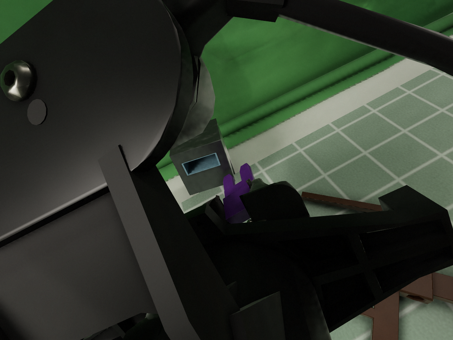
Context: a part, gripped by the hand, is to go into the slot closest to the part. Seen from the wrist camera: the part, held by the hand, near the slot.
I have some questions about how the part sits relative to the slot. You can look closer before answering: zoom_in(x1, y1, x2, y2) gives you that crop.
zoom_in(150, 100, 310, 260)
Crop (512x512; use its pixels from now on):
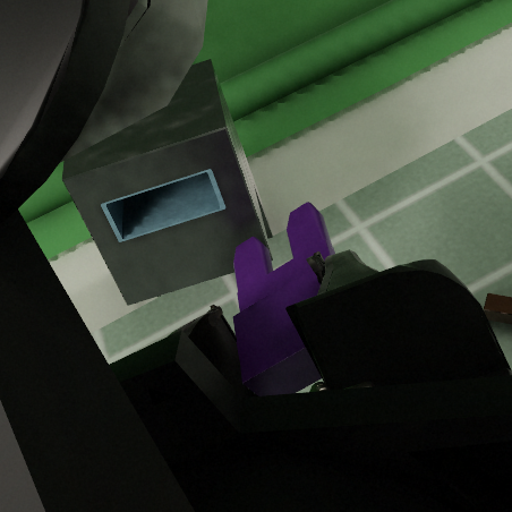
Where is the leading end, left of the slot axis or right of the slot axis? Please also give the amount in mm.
right, 26.7 mm
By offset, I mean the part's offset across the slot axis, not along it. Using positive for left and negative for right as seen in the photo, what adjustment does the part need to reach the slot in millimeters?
+26.7 mm
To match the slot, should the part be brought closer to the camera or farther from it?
Closer
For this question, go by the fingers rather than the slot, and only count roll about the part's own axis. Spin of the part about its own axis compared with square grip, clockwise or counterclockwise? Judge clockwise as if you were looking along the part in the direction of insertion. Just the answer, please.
counterclockwise
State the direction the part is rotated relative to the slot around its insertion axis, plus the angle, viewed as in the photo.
counterclockwise, 20°
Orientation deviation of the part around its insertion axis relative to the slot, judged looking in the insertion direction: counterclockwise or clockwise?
counterclockwise
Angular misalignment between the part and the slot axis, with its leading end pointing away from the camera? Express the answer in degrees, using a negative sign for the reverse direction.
-4
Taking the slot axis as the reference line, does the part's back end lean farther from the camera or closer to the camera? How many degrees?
farther, 4°
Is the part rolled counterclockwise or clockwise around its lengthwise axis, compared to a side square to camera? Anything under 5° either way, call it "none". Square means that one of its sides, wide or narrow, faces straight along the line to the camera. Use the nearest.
counterclockwise
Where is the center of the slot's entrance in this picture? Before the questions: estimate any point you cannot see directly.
[164, 206]
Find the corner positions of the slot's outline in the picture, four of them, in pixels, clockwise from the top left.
[105, 204], [207, 171], [221, 208], [122, 239]
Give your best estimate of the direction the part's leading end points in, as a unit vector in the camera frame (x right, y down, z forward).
[-0.11, -0.62, 0.77]
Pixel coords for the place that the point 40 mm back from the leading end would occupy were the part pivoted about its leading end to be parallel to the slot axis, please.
[304, 334]
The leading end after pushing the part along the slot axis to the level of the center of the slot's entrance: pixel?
[272, 218]
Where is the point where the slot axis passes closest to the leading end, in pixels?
[164, 215]
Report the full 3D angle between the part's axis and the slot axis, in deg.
4°
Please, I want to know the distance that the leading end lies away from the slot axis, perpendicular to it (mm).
28.4 mm
